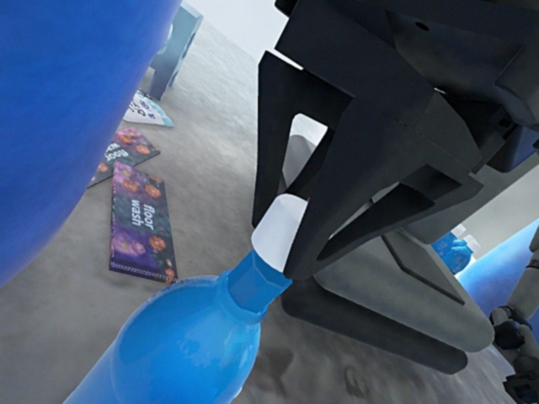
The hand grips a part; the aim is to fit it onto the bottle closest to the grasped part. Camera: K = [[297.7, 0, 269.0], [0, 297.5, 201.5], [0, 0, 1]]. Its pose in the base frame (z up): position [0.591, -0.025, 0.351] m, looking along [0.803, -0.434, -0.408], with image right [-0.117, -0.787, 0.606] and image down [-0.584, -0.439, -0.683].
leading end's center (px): (279, 251)
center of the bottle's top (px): (272, 266)
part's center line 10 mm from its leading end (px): (290, 235)
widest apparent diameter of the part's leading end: 65 px
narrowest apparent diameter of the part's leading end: 31 px
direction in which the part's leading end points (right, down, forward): [-0.50, 0.78, 0.38]
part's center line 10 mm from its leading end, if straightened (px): (292, 237)
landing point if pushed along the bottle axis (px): (270, 259)

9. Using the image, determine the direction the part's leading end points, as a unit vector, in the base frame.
[-0.09, -0.11, -0.99]

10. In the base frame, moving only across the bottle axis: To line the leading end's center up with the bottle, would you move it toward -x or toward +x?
-x

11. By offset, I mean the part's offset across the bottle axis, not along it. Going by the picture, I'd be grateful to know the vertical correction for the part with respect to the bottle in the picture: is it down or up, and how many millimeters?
Down, 2.9 mm

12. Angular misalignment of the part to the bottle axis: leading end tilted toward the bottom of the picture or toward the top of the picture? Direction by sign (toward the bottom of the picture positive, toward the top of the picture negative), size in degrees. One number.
+8

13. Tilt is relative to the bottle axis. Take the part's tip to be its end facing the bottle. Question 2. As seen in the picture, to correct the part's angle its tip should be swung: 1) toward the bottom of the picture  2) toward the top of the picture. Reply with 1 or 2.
2

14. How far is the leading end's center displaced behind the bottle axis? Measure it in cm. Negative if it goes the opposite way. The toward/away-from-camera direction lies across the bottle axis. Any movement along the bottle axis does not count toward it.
+0.31

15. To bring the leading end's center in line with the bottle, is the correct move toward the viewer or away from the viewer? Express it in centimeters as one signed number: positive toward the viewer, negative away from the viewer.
+0.31

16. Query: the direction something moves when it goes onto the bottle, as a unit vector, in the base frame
[0.00, 0.00, -1.00]

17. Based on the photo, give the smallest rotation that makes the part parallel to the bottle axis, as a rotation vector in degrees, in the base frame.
[6, -5, 0]
